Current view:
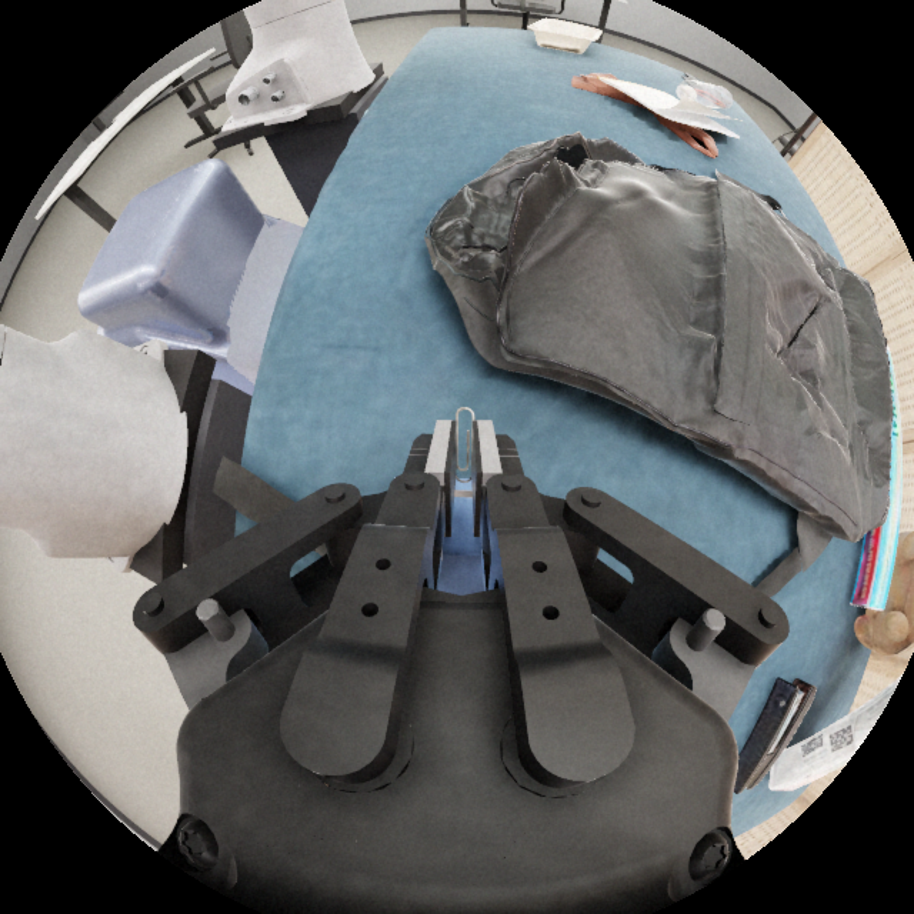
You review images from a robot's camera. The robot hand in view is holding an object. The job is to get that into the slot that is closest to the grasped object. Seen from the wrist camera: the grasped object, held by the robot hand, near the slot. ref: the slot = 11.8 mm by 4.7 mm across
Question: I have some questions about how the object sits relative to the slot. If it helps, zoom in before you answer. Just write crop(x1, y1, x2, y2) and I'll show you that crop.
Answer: crop(380, 390, 550, 560)
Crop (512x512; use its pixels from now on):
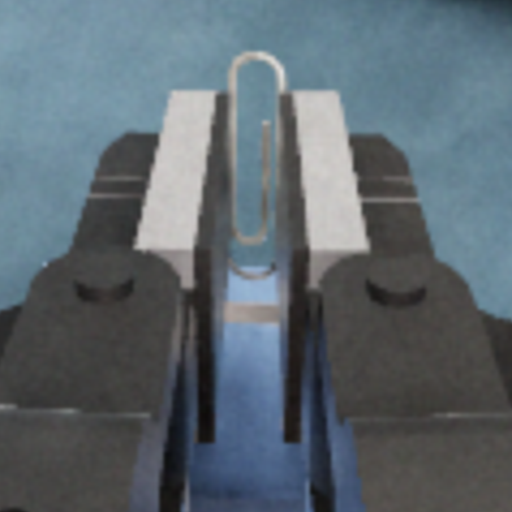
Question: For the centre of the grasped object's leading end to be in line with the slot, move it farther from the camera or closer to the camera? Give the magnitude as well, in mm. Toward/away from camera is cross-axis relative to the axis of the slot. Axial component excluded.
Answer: 7.9 mm farther
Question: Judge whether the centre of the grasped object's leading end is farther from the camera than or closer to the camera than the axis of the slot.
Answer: closer
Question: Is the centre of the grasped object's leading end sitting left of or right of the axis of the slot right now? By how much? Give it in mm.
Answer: 0.7 mm right
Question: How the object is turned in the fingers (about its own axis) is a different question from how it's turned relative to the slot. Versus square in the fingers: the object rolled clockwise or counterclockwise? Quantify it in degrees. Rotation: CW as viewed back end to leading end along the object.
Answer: Can't tell exactly from this view: probably between 32.0° clockwise and 0.0°. A closer look or another angle would help.
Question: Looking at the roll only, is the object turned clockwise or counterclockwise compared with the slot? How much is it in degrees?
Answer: Unclear from this view: somewhere between 28.0° clockwise and 4.0° counterclockwise. A closer look or another angle would help.
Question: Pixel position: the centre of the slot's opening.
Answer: (244, 312)
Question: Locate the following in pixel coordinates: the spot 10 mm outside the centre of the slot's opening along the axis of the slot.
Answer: (245, 249)
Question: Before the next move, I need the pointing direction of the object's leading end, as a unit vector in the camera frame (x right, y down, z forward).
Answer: [-0.01, 0.90, 0.43]
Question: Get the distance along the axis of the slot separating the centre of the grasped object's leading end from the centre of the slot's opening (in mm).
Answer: 9.9
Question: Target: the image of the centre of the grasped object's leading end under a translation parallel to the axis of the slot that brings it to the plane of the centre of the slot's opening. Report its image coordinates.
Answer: (248, 344)
